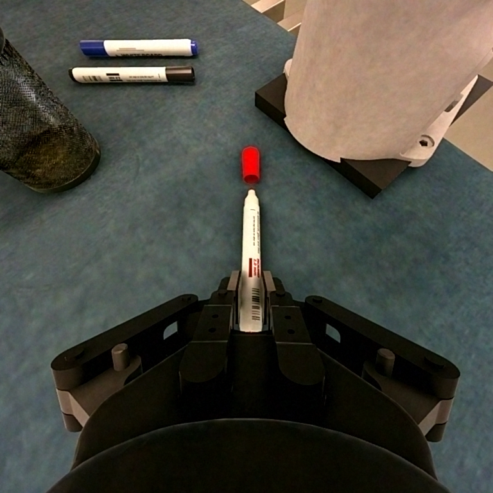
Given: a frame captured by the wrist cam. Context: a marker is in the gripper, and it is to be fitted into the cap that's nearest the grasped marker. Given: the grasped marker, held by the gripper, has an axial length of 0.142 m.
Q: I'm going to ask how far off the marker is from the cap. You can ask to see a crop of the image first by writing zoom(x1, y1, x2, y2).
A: zoom(210, 140, 310, 240)
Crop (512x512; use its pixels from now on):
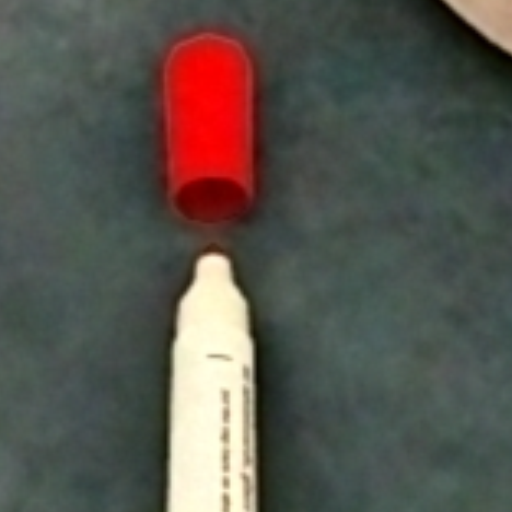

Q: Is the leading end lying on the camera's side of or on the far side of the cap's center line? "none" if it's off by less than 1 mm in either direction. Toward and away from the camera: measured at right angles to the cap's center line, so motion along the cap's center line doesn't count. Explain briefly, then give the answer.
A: Leading end at (213, 244), cap at (211, 199)
Gap along the axis ≈ 6.5 mm
Pushed straight in, it lands at (212, 216)
Its miss has a component of 17.0 px away from the camera
Scale that way ≈ 3.15 px/mm
Offset = 17.0 / 3.15 = 5.4 mm
Answer: Far side

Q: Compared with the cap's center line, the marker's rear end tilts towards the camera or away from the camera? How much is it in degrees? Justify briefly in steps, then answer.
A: If it were straight, the marker would be seen about 56° from end-on
It's seen about 45° from end-on
Its rear end leans 56 - 45 = 11° towards the camera, so its leading end points away from the camera
Answer: Towards, 11 deg
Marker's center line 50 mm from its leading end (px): (212, 455)
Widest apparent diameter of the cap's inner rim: 69 px
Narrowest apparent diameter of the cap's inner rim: 43 px
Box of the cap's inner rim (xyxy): [177, 177, 246, 220]
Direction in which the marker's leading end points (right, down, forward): [0.02, -0.87, 0.50]
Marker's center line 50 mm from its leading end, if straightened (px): (220, 481)
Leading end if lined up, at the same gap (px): (212, 228)
